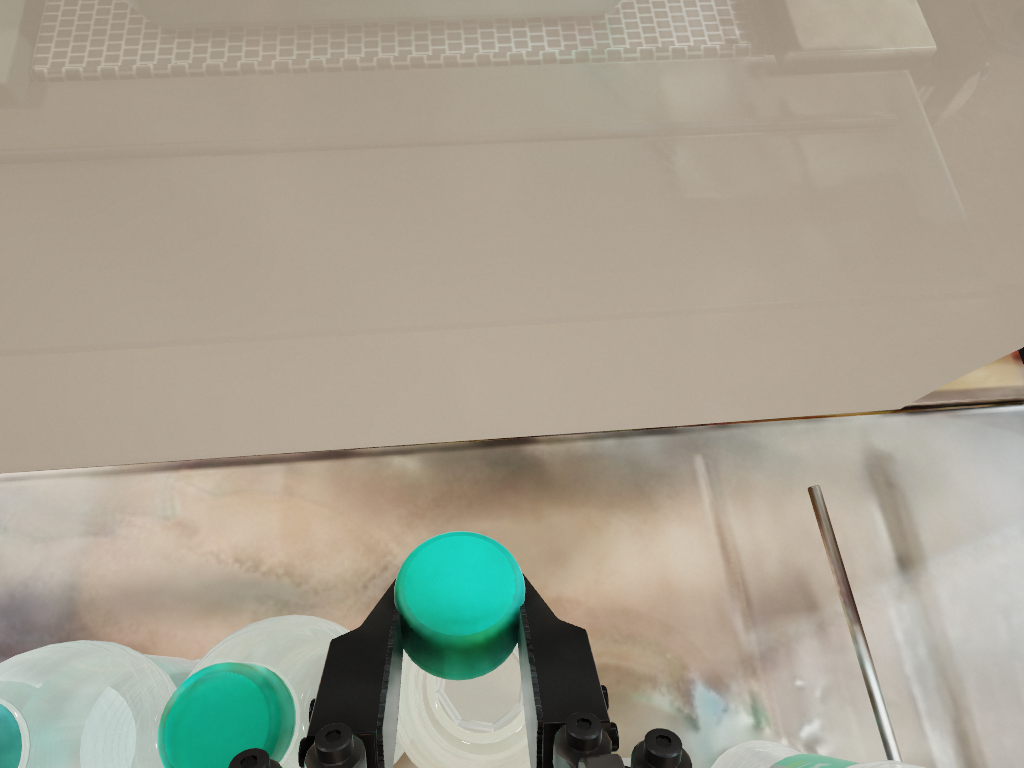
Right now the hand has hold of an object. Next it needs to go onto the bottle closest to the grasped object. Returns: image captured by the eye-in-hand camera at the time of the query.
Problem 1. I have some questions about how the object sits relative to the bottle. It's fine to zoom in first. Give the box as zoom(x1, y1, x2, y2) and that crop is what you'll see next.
zoom(210, 438, 540, 768)
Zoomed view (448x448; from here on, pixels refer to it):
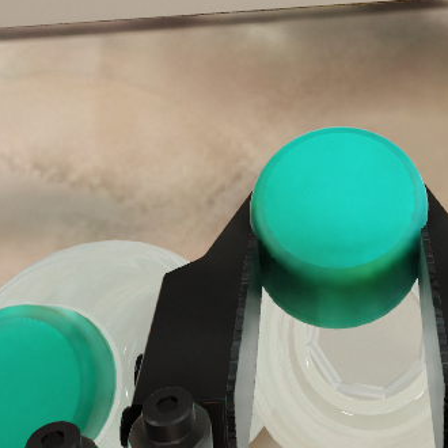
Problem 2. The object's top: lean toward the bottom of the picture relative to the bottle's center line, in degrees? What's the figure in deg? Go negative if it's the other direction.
-22
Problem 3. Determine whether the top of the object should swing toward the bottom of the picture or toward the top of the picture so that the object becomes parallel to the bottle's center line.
Down
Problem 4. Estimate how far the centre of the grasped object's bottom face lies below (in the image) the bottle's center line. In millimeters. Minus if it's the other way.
-14
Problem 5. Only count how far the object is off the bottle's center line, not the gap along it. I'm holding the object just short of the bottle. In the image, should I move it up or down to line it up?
down
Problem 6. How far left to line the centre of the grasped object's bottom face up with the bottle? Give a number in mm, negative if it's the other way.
-6
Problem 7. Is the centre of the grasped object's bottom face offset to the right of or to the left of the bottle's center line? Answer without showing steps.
Left
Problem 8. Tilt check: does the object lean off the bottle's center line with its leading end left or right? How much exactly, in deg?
Left, 1°
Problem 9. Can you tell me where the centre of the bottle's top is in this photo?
(370, 328)
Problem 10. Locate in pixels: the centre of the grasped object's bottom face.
(339, 246)
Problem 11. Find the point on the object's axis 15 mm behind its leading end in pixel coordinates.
(339, 204)
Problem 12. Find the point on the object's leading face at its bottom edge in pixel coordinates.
(336, 330)
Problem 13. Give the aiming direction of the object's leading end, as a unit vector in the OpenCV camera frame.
[-0.05, 0.71, 0.71]
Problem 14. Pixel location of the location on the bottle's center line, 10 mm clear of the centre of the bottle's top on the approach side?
(371, 327)
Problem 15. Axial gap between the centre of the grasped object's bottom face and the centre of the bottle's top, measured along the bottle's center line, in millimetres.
Can't tell exactly when looking along the axis: roughly 5 to 26 mm. A look from the side would settle it.
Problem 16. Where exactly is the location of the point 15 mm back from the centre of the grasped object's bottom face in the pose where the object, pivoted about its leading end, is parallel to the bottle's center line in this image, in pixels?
(337, 238)
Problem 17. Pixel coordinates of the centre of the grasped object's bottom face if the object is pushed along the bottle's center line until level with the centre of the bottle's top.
(341, 254)
